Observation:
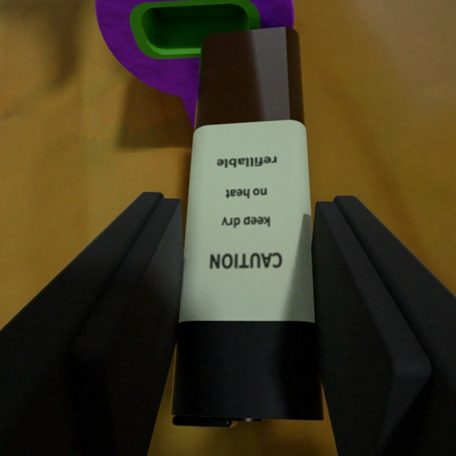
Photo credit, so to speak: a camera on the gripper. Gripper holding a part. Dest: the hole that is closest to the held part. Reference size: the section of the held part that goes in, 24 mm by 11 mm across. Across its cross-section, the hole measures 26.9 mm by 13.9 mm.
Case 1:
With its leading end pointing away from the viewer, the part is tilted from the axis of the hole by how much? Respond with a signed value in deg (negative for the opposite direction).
-0.7

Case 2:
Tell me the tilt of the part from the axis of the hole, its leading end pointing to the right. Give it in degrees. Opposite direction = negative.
+1.3

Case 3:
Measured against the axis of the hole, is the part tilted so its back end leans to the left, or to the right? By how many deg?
1.3° left

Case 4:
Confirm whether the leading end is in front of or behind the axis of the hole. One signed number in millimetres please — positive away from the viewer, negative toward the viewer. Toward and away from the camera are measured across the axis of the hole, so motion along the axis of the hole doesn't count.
-0.5

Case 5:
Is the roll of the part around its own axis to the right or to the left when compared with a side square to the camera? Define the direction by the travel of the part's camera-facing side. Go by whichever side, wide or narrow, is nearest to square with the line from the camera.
left

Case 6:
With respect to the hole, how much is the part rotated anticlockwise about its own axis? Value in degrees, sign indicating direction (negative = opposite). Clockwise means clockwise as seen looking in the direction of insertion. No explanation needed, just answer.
+4.6

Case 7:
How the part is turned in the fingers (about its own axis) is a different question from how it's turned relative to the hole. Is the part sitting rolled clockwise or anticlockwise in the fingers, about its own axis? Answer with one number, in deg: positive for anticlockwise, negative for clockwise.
+6.4

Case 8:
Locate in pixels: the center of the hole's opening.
(196, 30)

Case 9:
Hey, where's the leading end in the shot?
(250, 48)

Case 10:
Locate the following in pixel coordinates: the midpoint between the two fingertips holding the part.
(246, 256)

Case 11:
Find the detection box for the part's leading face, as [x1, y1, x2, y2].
[201, 26, 300, 68]

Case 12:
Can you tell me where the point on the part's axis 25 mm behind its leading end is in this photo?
(249, 131)

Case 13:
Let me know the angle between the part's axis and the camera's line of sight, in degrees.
41.8

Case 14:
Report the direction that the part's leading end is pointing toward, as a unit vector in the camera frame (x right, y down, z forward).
[0.03, -0.91, 0.41]

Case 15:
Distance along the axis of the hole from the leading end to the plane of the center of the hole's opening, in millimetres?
6.4 mm

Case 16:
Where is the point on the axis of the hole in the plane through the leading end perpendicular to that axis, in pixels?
(194, 49)

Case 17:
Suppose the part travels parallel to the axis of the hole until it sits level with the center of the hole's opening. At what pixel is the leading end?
(250, 30)
